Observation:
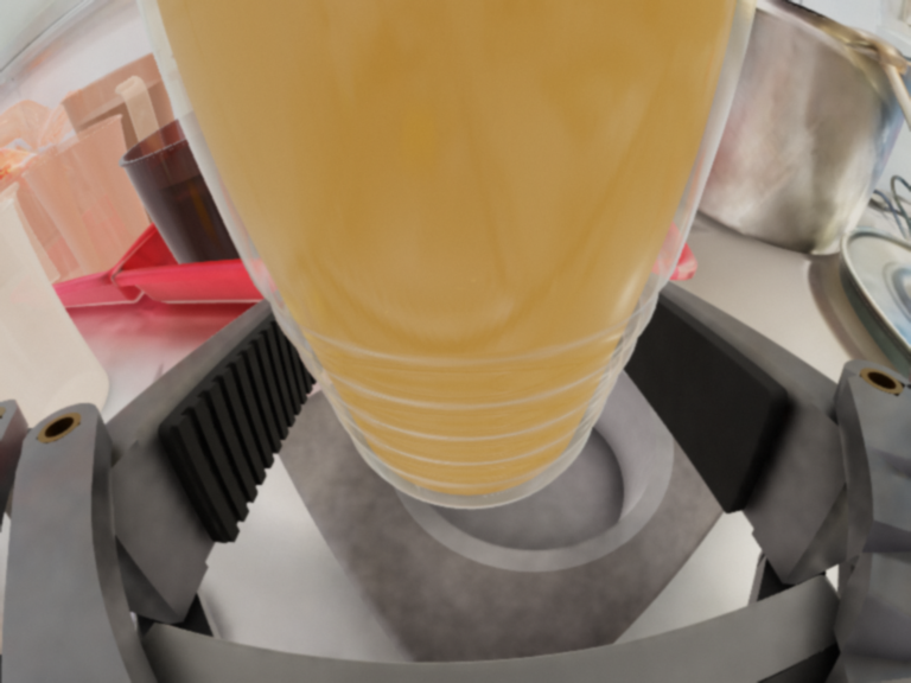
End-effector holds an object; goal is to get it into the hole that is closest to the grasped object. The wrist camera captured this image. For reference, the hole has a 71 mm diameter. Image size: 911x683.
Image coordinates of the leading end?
(470, 399)
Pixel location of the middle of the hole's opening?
(532, 425)
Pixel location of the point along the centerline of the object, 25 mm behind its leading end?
(467, 333)
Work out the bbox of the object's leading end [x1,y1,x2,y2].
[354, 319, 587, 510]
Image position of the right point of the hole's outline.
(654, 426)
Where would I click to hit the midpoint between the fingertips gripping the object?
(463, 297)
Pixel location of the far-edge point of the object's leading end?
(477, 318)
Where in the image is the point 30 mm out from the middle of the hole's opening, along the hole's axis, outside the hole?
(542, 349)
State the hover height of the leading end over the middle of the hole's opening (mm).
6.8 mm
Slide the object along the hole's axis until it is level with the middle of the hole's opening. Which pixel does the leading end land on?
(471, 414)
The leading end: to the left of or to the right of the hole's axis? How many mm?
left, 17.0 mm
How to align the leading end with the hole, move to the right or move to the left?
right
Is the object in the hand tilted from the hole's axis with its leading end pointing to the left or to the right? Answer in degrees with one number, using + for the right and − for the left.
-0.9
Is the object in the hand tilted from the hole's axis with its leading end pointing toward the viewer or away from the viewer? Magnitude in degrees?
away, 1.1 degrees
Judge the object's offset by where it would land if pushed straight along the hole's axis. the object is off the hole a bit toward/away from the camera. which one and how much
away, 3.1 mm
